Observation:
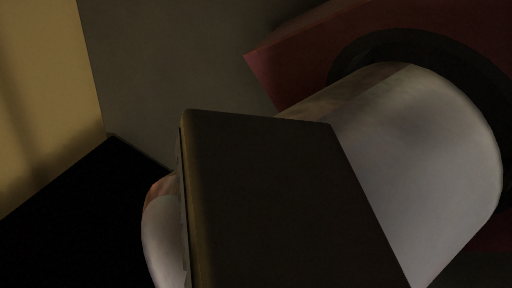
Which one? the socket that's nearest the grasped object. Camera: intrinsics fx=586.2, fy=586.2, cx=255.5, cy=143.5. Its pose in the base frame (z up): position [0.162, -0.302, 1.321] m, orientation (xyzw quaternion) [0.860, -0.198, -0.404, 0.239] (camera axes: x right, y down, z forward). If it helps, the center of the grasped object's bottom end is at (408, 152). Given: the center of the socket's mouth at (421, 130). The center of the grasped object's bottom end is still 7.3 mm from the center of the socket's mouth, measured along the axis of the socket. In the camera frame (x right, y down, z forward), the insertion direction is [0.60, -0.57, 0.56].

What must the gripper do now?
Tilt the grasped object's rear end 9° to the right and 6° further from the camera, pivoting on its leading end. Move the grasped object 0.8 mm to the left and 0.8 mm nearer to the camera. Then guide it straight in.
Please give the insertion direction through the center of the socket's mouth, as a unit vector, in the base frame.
[0.00, 0.00, -1.00]
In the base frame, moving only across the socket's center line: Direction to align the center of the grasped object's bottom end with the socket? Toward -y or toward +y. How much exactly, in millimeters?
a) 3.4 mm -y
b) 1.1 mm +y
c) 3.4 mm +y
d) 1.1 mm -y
b
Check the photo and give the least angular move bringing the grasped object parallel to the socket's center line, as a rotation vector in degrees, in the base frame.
[11, 0, 0]
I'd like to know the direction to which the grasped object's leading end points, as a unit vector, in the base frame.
[0.00, -0.19, -0.98]
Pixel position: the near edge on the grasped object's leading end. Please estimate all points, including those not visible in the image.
(462, 87)
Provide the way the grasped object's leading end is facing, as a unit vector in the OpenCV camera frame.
[0.69, -0.41, 0.60]
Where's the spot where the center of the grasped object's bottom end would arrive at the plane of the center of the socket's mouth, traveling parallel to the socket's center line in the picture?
(422, 134)
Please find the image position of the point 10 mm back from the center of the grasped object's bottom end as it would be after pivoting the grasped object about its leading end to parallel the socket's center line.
(387, 179)
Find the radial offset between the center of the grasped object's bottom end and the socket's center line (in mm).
1.1
